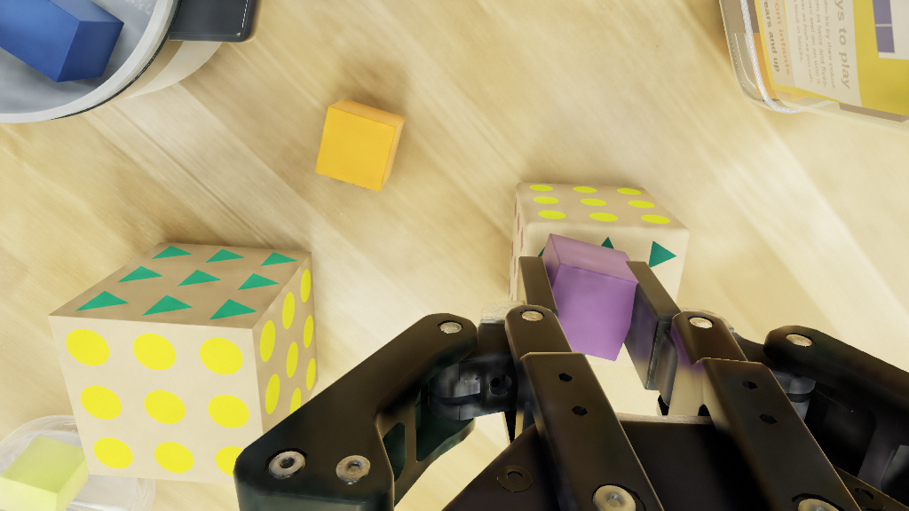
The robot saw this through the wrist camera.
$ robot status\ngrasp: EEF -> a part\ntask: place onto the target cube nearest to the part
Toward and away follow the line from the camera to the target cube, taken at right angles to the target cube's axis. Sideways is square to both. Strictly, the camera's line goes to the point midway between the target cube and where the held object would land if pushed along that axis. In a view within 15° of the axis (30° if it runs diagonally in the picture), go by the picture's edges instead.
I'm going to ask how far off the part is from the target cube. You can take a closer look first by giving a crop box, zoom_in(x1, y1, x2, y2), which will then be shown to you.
zoom_in(380, 50, 820, 490)
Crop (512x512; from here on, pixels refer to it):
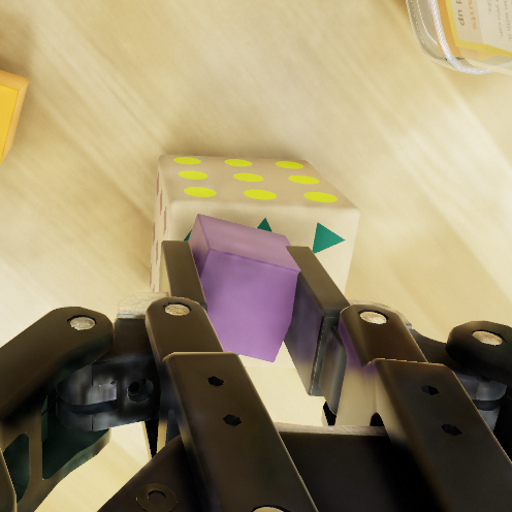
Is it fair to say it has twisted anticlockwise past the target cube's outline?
No
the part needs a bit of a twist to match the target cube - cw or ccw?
ccw
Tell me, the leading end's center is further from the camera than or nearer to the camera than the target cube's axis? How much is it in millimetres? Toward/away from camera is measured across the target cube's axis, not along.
14.9 mm nearer
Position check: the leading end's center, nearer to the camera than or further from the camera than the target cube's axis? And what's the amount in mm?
14.9 mm nearer
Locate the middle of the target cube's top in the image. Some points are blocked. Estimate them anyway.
[254, 291]
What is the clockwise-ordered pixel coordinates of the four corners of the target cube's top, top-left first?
[171, 202], [363, 210], [329, 372], [157, 363]
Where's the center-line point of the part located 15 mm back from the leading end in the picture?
[235, 289]
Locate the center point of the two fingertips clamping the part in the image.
[231, 276]
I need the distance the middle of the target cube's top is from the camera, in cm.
19.3 cm
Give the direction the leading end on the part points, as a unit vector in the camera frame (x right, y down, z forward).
[0.05, -0.37, 0.93]
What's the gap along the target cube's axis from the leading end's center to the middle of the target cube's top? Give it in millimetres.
7.2 mm
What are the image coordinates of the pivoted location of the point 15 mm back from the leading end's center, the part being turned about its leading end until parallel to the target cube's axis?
[236, 289]
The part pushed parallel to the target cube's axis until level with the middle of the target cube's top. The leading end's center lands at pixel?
[222, 255]
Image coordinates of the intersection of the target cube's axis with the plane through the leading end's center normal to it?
[259, 302]
